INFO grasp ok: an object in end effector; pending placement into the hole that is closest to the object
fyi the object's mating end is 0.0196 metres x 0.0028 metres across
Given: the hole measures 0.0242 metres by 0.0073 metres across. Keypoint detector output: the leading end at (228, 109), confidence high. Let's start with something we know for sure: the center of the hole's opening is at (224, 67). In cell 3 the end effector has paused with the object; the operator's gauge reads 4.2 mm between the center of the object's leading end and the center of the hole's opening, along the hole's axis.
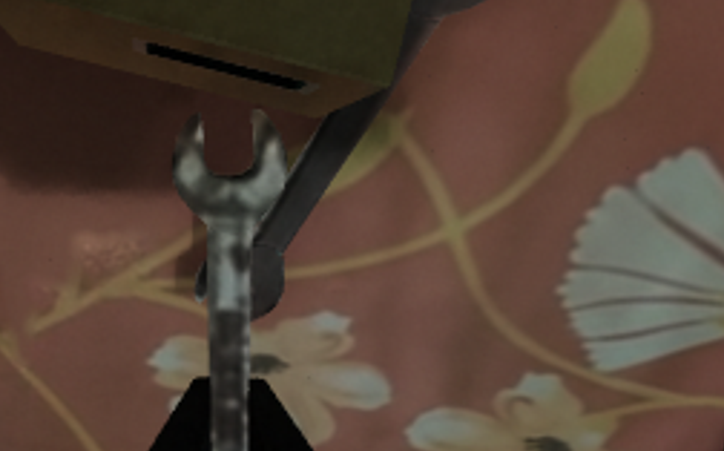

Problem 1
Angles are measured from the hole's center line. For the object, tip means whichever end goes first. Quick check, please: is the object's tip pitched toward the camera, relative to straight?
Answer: Yes
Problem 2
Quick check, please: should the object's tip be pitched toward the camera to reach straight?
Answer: No
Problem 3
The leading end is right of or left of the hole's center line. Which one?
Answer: Right
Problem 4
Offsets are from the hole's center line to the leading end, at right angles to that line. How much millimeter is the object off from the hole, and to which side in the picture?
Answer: 2 mm to the right
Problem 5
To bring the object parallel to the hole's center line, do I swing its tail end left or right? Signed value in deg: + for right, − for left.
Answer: -13
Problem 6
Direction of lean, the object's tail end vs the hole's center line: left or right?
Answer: Right
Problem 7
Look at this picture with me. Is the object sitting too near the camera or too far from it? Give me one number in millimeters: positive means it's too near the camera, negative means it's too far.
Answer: -11 mm
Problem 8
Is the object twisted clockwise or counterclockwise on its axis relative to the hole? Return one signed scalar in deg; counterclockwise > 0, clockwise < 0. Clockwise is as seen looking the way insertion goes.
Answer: +7
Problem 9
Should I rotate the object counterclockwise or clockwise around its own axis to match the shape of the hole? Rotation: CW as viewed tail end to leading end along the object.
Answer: Clockwise
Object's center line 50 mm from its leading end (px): (227, 382)
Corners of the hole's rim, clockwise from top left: (145, 41), (308, 82), (296, 91), (145, 53)
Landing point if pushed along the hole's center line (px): (234, 84)
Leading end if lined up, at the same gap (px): (218, 95)
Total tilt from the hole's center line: 17°
